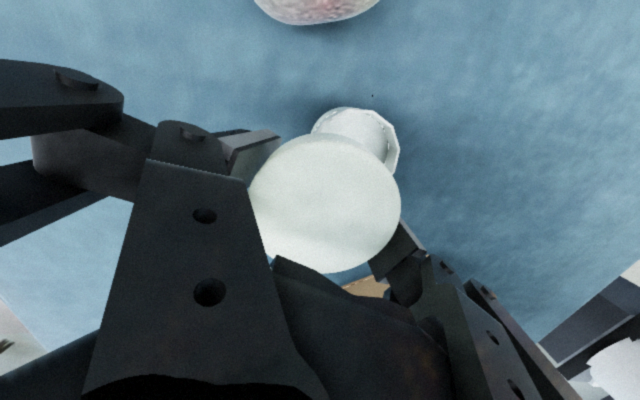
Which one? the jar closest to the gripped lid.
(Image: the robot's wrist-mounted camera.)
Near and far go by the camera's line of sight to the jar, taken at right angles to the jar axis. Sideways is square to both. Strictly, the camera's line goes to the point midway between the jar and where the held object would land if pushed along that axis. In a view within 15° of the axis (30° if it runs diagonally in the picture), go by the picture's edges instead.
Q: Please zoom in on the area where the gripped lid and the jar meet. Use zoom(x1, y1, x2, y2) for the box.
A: zoom(210, 60, 490, 340)
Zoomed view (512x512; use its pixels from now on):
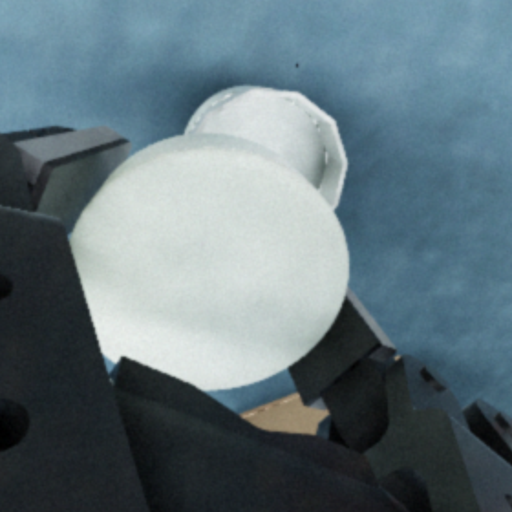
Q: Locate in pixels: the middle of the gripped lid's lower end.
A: (205, 254)
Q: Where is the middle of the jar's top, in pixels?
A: (262, 181)
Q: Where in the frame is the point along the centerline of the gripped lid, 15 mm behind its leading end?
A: (207, 290)
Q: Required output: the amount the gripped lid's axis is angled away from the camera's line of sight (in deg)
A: 28°
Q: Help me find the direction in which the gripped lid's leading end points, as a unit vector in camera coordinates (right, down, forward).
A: [-0.02, -0.47, 0.88]
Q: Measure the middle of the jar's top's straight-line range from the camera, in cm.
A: 11.2 cm
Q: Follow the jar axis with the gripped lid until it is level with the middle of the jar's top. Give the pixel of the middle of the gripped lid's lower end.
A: (200, 205)
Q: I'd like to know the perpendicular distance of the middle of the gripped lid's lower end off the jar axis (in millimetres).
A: 20.8 mm
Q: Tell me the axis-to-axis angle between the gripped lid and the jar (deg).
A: 1°
